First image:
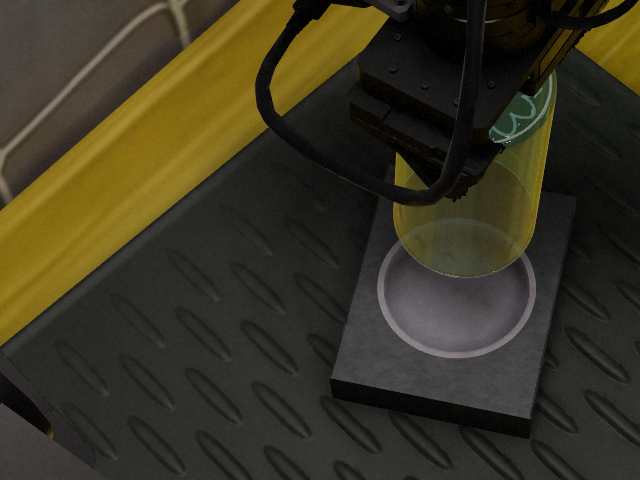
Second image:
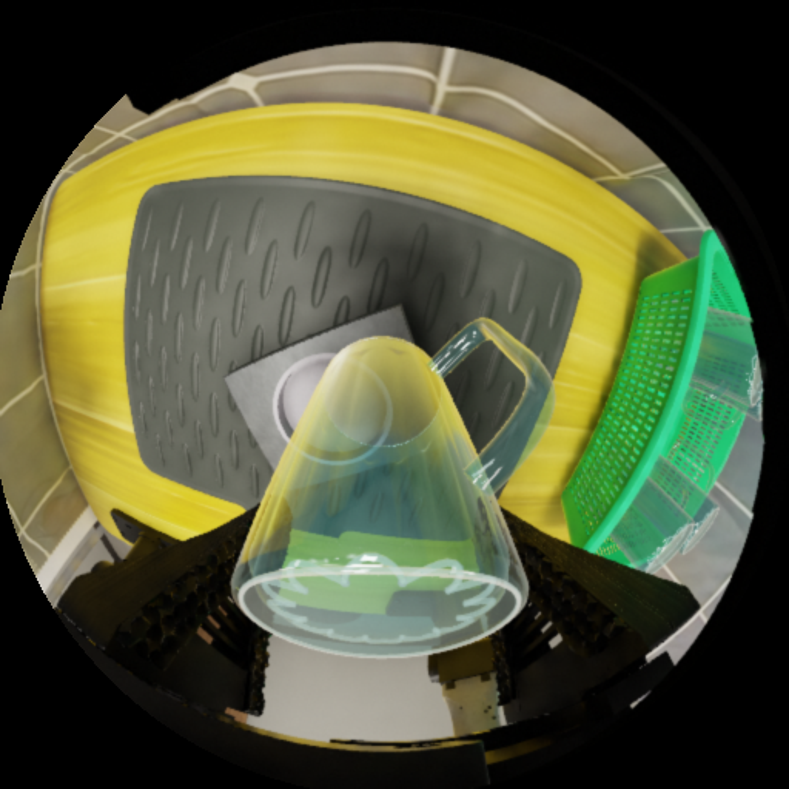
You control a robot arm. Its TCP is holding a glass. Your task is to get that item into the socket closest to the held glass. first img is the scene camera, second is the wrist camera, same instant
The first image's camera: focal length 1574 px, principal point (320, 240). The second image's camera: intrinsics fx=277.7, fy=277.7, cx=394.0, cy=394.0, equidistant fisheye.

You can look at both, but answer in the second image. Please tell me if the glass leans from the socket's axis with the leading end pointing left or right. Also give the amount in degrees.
0 degrees

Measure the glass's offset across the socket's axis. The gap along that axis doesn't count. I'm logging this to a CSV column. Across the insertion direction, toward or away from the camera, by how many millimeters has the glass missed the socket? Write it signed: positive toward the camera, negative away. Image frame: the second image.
23

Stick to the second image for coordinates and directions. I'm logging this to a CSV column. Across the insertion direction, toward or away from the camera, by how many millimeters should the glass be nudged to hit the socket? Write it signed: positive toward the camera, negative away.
-23

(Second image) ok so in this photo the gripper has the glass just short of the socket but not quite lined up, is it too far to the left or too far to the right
too far to the right

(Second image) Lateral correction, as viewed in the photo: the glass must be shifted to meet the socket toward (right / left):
Left

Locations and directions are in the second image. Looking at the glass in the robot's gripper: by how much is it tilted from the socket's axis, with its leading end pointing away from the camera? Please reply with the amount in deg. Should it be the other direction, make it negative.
-4

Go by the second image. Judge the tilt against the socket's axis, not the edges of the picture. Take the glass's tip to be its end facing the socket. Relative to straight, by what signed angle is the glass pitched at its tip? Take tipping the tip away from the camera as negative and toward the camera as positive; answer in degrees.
+4°
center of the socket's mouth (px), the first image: (456, 286)
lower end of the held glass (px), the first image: (464, 214)
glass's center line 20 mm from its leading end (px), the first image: (466, 196)
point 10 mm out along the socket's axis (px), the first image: (456, 277)
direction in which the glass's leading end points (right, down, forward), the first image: [0.03, 0.44, 0.90]
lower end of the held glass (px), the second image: (382, 396)
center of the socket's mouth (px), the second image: (331, 414)
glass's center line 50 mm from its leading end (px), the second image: (381, 442)
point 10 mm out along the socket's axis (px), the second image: (328, 420)
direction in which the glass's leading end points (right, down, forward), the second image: [-0.03, -0.41, 0.91]
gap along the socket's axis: 10 mm
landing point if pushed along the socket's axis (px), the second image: (382, 391)
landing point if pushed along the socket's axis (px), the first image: (464, 224)

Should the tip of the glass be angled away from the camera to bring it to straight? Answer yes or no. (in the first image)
no

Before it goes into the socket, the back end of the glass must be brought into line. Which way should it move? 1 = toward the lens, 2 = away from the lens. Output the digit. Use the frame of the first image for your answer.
2

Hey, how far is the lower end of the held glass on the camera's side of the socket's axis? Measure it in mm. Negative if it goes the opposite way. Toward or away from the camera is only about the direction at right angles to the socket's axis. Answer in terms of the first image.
-38

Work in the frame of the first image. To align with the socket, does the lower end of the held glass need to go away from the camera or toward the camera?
toward
